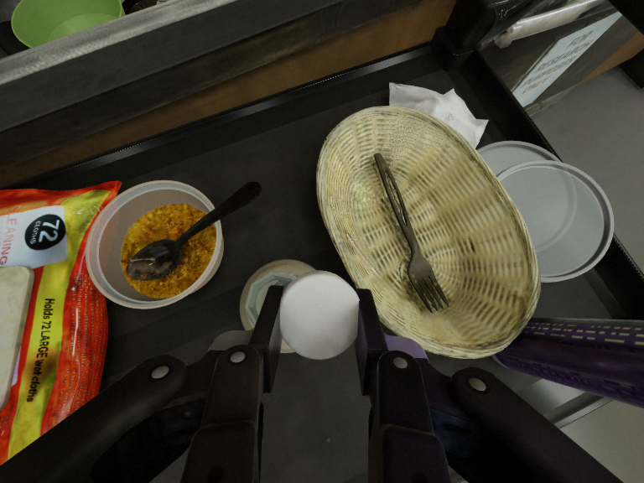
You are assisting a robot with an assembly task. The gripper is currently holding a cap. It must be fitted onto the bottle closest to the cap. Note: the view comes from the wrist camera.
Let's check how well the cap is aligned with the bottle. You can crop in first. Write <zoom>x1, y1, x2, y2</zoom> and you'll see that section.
<zoom>160, 210, 380, 430</zoom>
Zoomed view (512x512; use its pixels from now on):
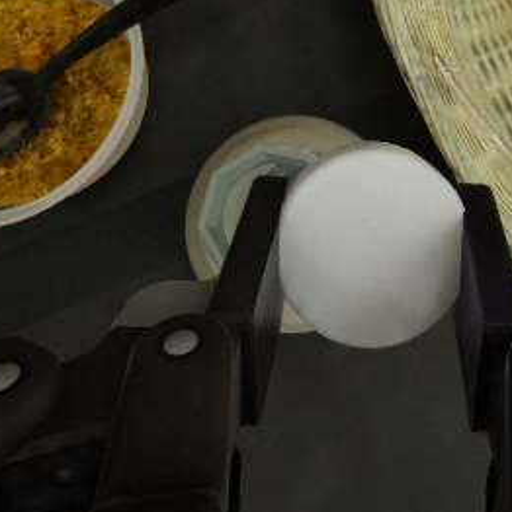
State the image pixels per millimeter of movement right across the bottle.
5.0
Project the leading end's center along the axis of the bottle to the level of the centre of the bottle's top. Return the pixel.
(369, 230)
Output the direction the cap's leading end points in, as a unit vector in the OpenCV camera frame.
[-0.07, 0.04, 1.00]
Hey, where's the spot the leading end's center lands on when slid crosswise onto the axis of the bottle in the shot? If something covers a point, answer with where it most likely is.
(262, 212)
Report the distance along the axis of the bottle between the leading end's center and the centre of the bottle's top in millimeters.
Unclear from nearly end-on: about 0 to 14 mm. A look from the side would settle it.
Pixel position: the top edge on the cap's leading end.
(370, 140)
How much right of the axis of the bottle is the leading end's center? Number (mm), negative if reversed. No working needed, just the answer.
20.4
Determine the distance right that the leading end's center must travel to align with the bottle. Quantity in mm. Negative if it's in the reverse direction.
-20.4
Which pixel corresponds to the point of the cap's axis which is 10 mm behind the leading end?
(372, 242)
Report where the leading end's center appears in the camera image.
(369, 230)
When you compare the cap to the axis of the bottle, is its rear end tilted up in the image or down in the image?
down
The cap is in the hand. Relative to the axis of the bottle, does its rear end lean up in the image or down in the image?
down
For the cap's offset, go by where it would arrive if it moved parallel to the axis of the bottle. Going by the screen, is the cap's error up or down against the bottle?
The error is down on the screen.
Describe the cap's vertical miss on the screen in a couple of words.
Too far down
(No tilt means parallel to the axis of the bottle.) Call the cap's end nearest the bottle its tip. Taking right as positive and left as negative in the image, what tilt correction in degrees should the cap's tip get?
4°
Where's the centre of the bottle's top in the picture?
(268, 213)
